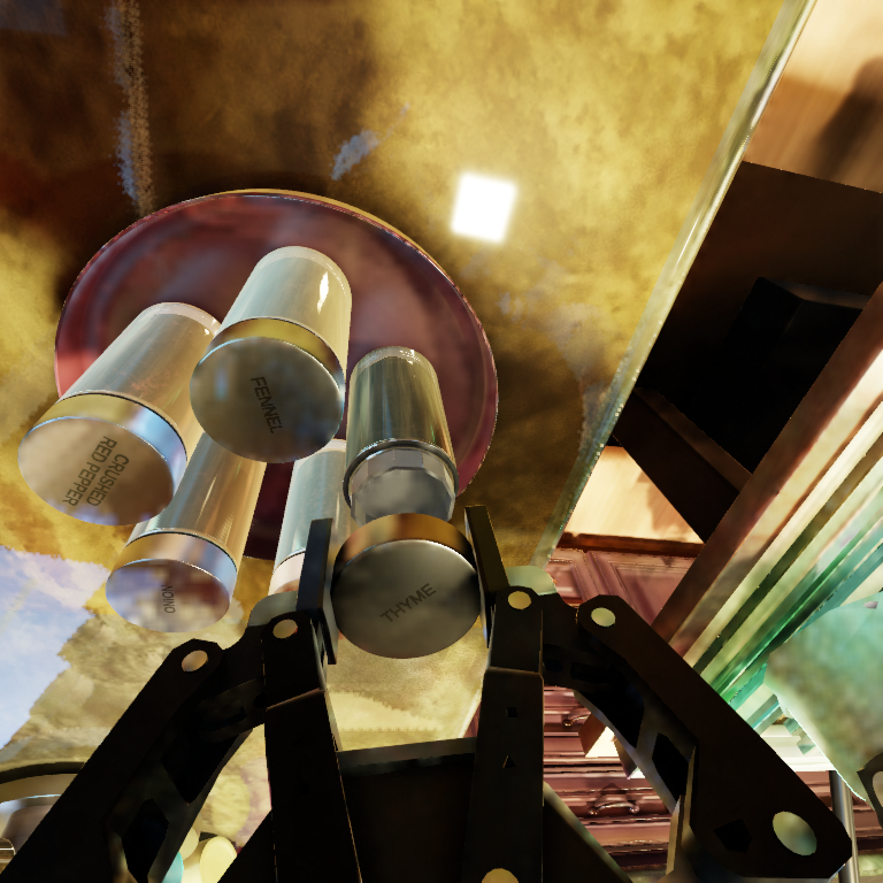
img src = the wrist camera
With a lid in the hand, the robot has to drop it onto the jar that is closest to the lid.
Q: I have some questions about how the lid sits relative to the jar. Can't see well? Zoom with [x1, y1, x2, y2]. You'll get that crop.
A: [240, 400, 520, 680]
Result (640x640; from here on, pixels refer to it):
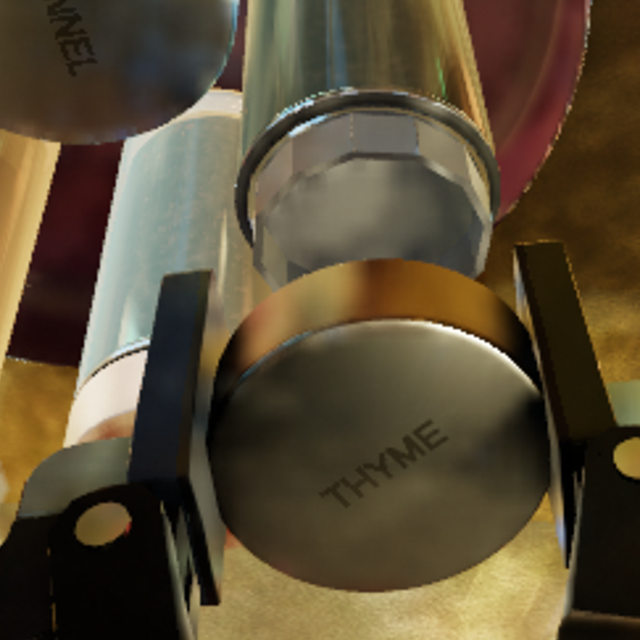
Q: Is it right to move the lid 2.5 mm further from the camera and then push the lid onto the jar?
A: No. Tilt the lid's rear end 11 deg further from the camera, pivoting on its leading end. Then make that move, and push it straight on.
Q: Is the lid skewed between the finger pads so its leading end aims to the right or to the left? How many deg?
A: left, 1 deg
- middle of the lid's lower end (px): [379, 397]
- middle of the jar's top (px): [372, 244]
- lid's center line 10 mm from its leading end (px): [383, 449]
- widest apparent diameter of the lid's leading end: 330 px
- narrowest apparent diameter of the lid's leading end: 263 px
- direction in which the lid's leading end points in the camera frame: [-0.11, -0.41, 0.90]
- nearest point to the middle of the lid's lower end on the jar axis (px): [385, 409]
